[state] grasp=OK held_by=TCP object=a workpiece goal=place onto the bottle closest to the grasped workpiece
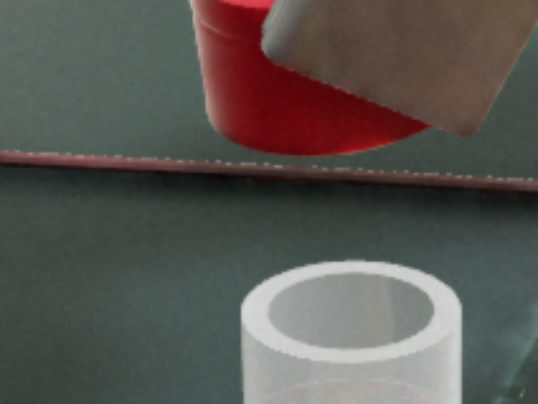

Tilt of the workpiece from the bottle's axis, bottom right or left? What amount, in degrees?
right, 7°

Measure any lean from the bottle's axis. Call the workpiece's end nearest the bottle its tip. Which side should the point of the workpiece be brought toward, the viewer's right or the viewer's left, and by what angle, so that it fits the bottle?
The viewer's left, 7°

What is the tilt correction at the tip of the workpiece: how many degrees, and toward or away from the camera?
2° toward the camera

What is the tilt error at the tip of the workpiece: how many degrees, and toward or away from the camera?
2° away from the camera

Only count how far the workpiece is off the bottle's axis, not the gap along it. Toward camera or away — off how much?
4.8 mm away from the camera.

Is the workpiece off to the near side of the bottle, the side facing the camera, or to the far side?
far

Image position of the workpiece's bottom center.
[342, 92]

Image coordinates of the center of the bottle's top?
[351, 310]

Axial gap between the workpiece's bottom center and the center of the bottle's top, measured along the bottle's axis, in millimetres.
24.9 mm

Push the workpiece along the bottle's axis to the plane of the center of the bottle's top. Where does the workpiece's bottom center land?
[345, 291]
